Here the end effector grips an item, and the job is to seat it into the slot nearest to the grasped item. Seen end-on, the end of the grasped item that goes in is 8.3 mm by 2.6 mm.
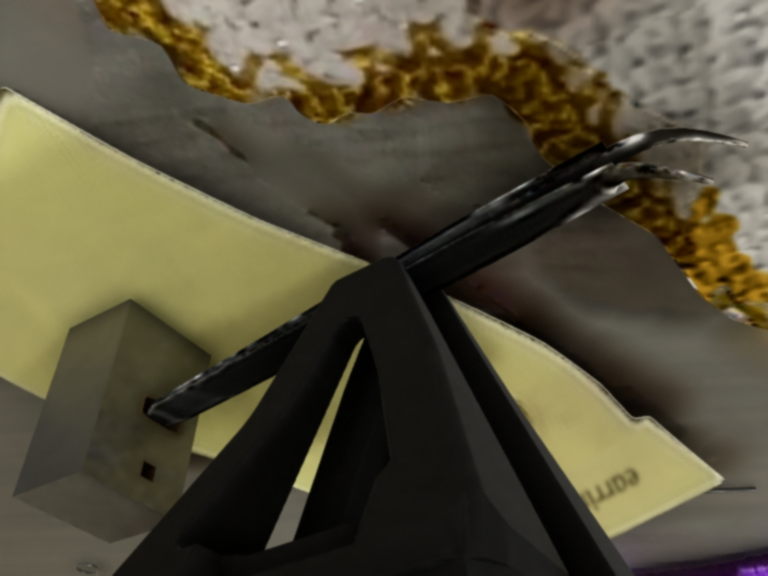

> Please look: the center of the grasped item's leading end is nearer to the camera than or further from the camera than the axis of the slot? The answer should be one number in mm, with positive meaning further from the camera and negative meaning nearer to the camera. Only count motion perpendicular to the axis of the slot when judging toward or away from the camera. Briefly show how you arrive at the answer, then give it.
Leading end at (158, 417), slot at (161, 414)
Gap along the axis ≈ 3.1 mm
Pushed straight in, it lands at (148, 421)
Its miss has a component of 15.3 px nearer to the camera
Scale that way ≈ 3.37 px/mm
Offset = 15.3 / 3.37 = 4.5 mm
So: -4.5
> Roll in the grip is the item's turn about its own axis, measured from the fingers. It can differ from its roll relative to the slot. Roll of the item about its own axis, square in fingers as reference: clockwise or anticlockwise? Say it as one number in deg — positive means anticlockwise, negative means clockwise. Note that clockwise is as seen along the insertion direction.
3
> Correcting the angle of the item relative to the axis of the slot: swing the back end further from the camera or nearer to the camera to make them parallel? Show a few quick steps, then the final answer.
Leading end at (158, 417)
50 mm back along its center line: (345, 315)
If it were straight, that would be at (344, 344)
The difference has a component of 14.1 px further from the camera
At about 2.78 px/mm, that's 14.1 / 2.78 = 5.1 mm
Its back end leans asin(5.1 / 50) = 6° that way, so its leading end points nearer to the camera
So: nearer
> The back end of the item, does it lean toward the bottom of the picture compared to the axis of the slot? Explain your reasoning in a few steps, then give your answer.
Leading end at (158, 417)
50 mm back along its center line: (345, 315)
If it were straight, that would be at (344, 344)
The difference has a component of 26.9 px toward the top of the picture
At about 5.29 px/mm, that's 26.9 / 5.29 = 5.1 mm
Its back end leans asin(5.1 / 50) = 6° that way, so its leading end points toward the bottom of the picture
So: no
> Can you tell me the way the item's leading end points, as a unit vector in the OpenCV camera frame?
[-0.81, 0.44, 0.38]
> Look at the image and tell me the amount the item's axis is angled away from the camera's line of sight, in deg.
52°
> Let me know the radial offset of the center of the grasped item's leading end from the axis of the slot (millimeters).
4.5 mm
